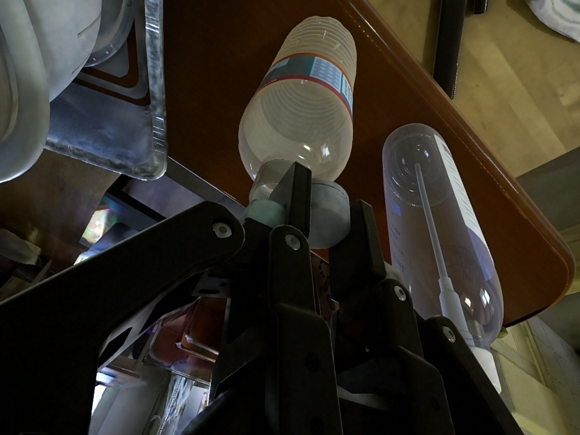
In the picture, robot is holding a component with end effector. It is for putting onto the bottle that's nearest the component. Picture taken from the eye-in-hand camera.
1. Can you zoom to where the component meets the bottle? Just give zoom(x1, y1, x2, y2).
zoom(190, 110, 420, 340)
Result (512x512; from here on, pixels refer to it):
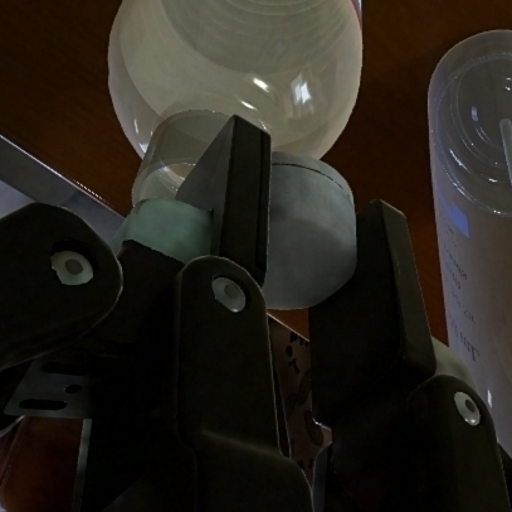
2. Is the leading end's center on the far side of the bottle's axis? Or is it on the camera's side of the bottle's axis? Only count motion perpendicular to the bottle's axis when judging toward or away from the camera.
Camera's side
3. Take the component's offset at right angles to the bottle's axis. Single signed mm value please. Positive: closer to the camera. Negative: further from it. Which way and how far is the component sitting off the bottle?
8.9
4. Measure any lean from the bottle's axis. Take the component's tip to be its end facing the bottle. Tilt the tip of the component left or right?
Right
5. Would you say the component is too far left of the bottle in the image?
No
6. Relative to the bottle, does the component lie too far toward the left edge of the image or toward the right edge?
It lies too far toward the right edge.
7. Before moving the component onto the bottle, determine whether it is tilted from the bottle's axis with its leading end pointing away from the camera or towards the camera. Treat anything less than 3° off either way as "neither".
neither
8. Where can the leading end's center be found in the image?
(282, 205)
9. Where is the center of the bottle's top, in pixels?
(194, 208)
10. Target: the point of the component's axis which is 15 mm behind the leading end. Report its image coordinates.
(279, 265)
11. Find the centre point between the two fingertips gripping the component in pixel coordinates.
(292, 196)
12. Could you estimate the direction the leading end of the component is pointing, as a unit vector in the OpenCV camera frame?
[0.09, -0.72, 0.69]
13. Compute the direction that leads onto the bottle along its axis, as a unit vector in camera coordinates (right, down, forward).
[0.16, -0.71, 0.68]
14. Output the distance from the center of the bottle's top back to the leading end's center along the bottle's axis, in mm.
3.2 mm
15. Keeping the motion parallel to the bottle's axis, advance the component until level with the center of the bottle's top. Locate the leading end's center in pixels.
(283, 194)
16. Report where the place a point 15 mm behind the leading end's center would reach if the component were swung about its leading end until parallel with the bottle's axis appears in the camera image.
(273, 265)
